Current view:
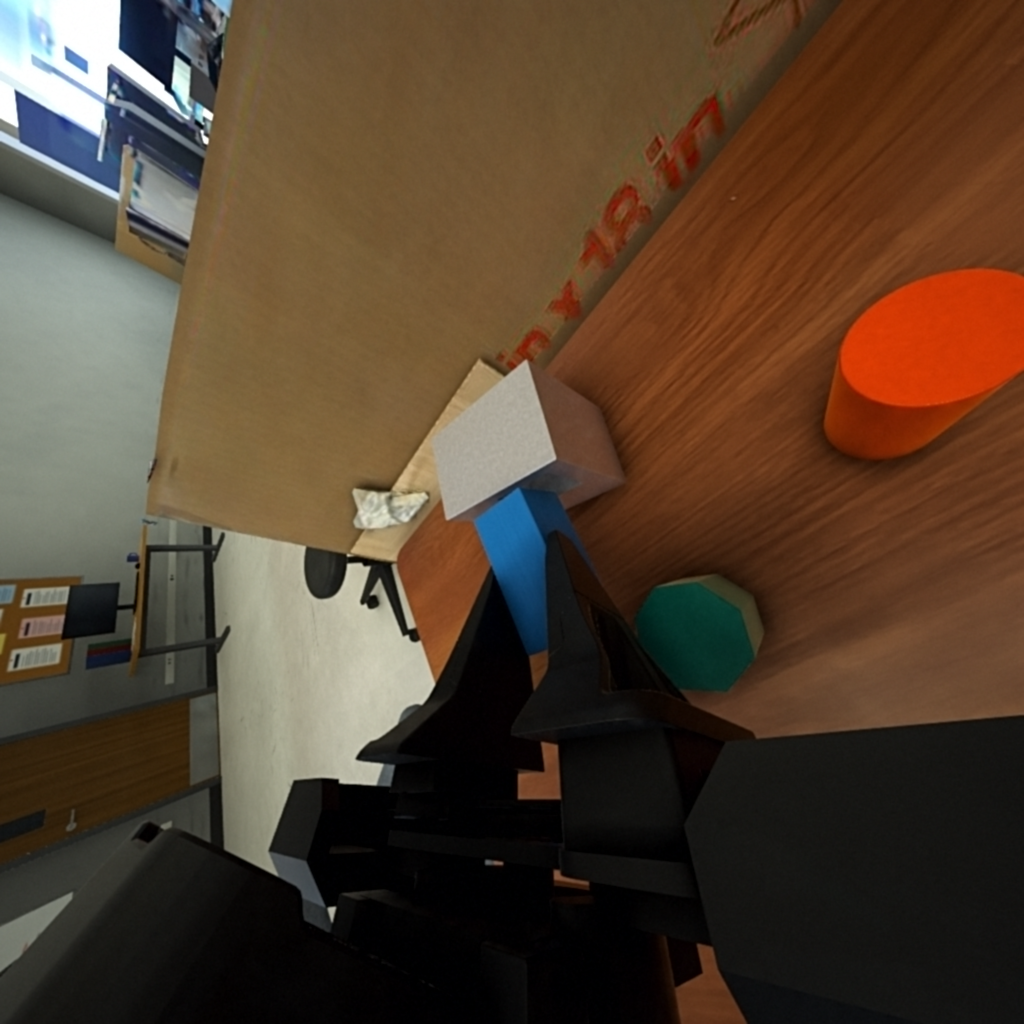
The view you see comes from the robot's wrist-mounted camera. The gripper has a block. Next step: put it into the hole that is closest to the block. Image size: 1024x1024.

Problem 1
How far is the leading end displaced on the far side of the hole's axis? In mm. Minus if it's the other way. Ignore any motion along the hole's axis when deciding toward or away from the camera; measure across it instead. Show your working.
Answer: Leading end at (515, 505), hole at (541, 491)
Gap along the axis ≈ 5.0 mm
Pushed straight in, it lands at (512, 494)
Its miss has a component of 4.0 px toward the camera
Scale that way ≈ 0.71 px/mm
Offset = 4.0 / 0.71 = 5.6 mm
Answer: -5.6
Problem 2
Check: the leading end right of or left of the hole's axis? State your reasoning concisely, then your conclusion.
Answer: Leading end at (515, 505), hole at (541, 491)
Gap along the axis ≈ 5.0 mm
Pushed straight in, it lands at (512, 494)
Its miss has a component of 28.4 px left
Scale that way ≈ 2.19 px/mm
Offset = 28.4 / 2.19 = 13.0 mm
Answer: left
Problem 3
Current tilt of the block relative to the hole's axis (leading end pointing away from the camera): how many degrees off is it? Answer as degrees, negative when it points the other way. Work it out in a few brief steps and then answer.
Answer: If it were straight, the block would be seen about 73° from end-on
It's seen about 72° from end-on
Its tail end leans 73 - 72 = 1° toward the camera, so its leading end points away from the camera
Answer: 1
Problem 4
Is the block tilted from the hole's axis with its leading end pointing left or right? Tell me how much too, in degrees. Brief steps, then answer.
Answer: Leading end at (515, 505)
20 mm back along its center line: (533, 545)
If it were straight, that would be at (526, 548)
The difference has a component of 7.8 px right
At about 2.33 px/mm, that's 7.8 / 2.33 = 3.3 mm
Its tail end leans asin(3.3 / 20) = 9° that way, so its leading end points left
Answer: left, 9 degrees
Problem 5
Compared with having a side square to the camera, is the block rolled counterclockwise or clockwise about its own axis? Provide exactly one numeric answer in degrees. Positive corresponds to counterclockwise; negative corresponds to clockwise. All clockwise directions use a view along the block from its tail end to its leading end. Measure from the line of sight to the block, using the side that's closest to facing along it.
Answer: 32
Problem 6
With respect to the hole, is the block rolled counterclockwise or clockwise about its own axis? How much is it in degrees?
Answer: clockwise, 2 degrees
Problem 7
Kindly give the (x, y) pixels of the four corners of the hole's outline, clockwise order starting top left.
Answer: (496, 500), (547, 472), (584, 482), (536, 505)
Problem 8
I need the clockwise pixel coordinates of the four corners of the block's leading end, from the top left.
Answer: (472, 520), (518, 486), (555, 490), (513, 519)
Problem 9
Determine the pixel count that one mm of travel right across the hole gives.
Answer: 2.2
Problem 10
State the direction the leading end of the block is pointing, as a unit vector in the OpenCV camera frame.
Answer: [-0.39, -0.87, 0.30]
